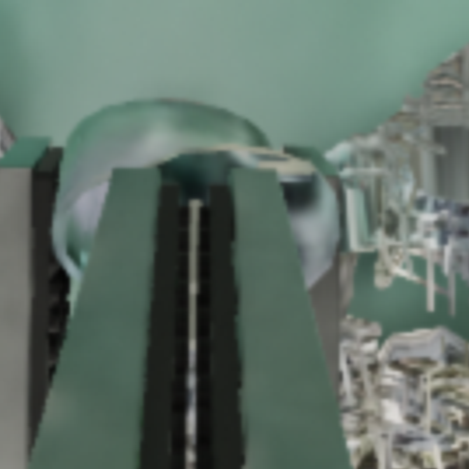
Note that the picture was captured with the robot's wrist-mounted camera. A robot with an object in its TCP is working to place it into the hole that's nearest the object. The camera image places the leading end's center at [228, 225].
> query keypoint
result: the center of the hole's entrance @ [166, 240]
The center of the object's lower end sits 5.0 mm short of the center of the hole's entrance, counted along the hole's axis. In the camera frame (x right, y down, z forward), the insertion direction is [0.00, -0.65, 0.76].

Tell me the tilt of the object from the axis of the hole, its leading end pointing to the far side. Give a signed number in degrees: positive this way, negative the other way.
13
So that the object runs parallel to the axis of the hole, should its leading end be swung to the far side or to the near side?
near side
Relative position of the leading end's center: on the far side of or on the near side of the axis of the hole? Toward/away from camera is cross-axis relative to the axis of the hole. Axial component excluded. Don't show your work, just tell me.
near side
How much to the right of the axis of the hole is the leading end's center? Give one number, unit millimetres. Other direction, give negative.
7
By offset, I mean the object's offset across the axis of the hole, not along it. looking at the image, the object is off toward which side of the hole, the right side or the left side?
the right side
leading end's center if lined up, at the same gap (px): [165, 272]
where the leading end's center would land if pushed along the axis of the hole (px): [226, 193]
